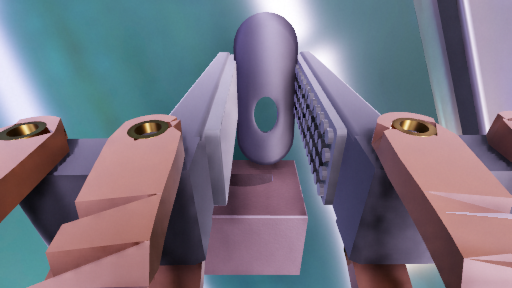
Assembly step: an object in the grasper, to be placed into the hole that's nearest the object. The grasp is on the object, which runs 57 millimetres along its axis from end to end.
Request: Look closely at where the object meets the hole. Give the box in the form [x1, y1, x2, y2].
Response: [170, 0, 440, 270]
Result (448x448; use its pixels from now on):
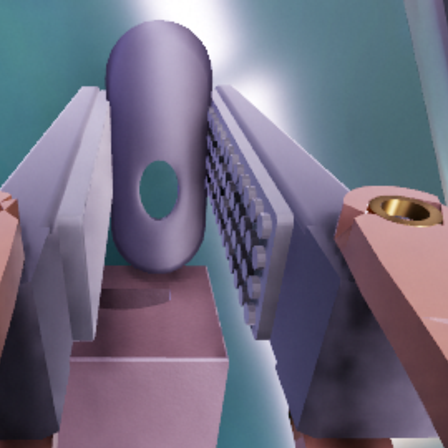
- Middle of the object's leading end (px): (158, 270)
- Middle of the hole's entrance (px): (121, 298)
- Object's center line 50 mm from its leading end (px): (158, 56)
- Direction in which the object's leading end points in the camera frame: [0.01, 0.94, 0.34]
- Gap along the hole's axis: 6 mm
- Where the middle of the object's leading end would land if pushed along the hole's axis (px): (157, 288)
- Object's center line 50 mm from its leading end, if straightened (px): (165, 58)
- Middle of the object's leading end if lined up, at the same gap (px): (120, 280)

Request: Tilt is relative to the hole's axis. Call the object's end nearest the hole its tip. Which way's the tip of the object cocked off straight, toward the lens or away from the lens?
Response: Toward

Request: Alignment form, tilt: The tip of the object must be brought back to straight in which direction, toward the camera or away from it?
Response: The tip must be brought back 11° away from the camera.

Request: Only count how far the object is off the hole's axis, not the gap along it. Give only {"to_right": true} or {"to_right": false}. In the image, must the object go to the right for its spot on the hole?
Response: {"to_right": false}

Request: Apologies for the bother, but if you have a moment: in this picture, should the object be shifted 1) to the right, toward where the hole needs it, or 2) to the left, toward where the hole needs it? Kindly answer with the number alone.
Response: 2

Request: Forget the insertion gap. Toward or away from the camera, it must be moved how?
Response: Toward the camera

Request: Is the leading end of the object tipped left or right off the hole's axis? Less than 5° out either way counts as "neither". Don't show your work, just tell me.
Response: neither

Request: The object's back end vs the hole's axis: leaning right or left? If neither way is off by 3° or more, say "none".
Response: none
